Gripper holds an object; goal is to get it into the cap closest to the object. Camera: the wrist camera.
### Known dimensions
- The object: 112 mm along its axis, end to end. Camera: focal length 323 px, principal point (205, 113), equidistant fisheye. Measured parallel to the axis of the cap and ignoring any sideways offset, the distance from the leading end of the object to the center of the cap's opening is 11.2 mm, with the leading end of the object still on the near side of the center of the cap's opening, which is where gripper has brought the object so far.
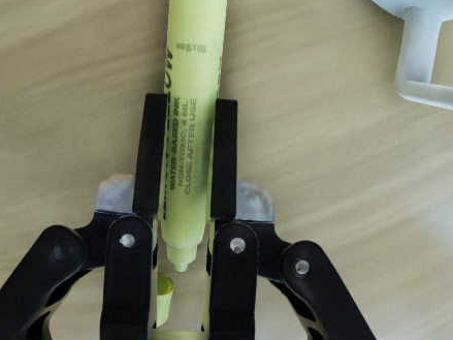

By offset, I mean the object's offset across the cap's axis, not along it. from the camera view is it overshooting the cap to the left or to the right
to the right
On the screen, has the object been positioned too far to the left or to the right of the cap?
It has been positioned too far to the right.
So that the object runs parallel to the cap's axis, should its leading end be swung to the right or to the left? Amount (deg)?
Left, 11°
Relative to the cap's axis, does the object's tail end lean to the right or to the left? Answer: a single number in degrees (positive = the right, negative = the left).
-11
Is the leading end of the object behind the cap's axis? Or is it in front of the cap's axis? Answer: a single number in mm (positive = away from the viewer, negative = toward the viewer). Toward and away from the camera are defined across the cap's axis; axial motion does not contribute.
0
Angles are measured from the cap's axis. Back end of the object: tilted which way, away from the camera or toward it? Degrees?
Toward the camera, 3°
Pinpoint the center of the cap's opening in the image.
(156, 282)
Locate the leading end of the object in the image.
(180, 271)
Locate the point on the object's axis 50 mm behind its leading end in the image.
(186, 165)
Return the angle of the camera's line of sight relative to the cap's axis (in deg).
46°
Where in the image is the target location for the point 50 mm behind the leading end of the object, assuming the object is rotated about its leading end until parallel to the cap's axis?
(212, 168)
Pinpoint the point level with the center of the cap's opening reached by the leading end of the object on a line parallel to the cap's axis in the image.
(174, 288)
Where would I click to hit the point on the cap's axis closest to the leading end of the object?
(161, 264)
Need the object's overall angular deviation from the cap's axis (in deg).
11°
